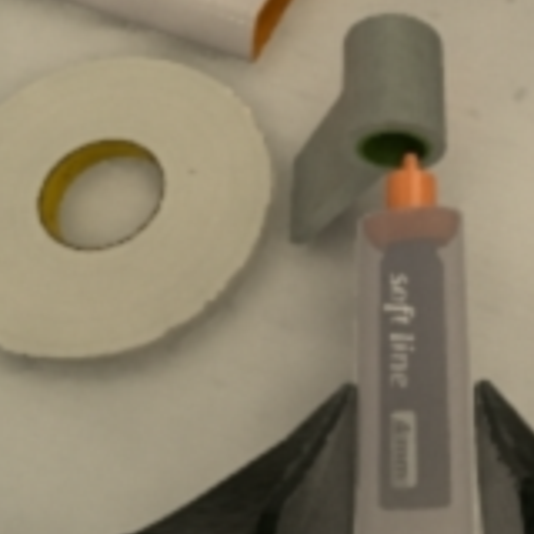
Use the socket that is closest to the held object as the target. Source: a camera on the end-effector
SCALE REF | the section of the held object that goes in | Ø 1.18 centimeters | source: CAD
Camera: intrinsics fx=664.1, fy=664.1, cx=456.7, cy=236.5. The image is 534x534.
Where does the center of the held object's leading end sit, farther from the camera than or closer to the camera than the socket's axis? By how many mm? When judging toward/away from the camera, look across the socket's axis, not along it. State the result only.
5.9 mm closer
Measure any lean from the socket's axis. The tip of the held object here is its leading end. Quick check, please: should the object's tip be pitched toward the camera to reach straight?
No
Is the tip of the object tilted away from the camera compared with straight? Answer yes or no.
no
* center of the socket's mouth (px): (394, 149)
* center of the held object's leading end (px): (410, 154)
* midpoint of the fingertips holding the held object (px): (412, 368)
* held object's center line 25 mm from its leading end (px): (412, 252)
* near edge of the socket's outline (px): (393, 132)
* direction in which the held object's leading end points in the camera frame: [-0.04, -0.94, 0.35]
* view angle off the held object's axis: 62 degrees
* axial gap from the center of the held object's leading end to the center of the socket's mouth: 4.6 mm
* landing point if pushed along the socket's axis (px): (410, 137)
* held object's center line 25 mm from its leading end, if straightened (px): (412, 251)
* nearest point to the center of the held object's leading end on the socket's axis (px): (394, 166)
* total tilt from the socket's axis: 2 degrees
